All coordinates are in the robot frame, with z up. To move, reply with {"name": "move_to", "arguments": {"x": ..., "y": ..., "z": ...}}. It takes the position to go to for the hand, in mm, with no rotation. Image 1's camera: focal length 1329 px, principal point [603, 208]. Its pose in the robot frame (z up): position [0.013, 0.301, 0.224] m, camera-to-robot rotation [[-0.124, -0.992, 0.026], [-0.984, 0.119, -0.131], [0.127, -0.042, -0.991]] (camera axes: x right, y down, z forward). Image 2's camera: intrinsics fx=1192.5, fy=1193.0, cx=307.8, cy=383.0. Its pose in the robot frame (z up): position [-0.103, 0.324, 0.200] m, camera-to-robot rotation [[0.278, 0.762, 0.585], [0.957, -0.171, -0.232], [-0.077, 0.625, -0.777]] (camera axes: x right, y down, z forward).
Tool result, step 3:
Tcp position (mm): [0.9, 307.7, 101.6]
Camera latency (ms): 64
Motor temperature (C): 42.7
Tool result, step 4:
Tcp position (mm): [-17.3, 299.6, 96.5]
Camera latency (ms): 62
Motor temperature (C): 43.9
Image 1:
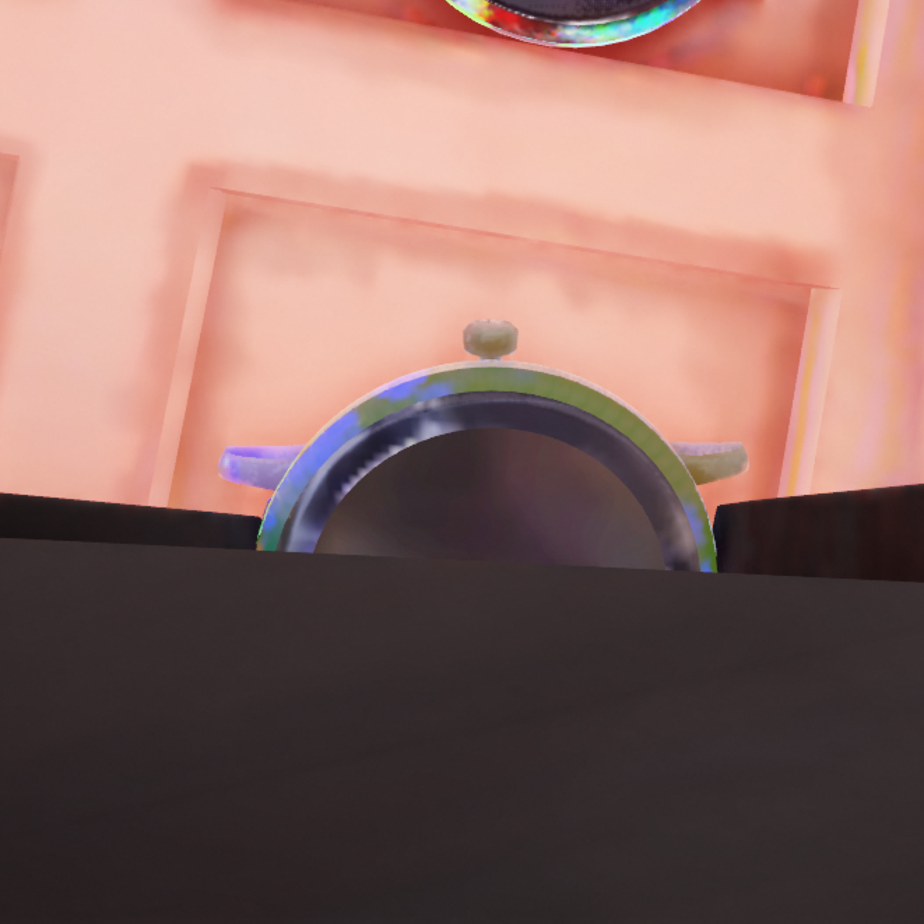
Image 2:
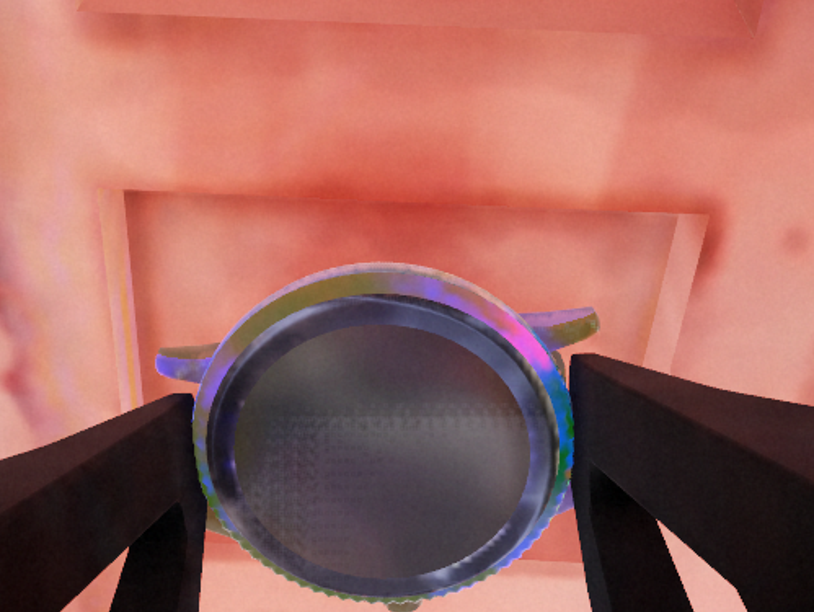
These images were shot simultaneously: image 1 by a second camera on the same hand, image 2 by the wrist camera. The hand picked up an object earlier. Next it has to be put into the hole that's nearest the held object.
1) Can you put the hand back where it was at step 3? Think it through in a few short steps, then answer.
Now at [-17.3, 299.6, 96.5]
Move by [18.2, 8.1, 5.1]
x: -17.3 + 18.2 = 0.9
y: 299.6 + 8.1 = 307.7
z: 96.5 + 5.1 = 101.6
Answer: {"name": "move_to", "arguments": {"x": 0.9, "y": 307.7, "z": 101.6}}
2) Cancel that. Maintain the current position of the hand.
{"name": "move_to", "arguments": {"x": -17.3, "y": 299.6, "z": 96.5}}
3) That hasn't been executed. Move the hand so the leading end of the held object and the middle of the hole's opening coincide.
{"name": "move_to", "arguments": {"x": -13.9, "y": 298.8, "z": 89.6}}
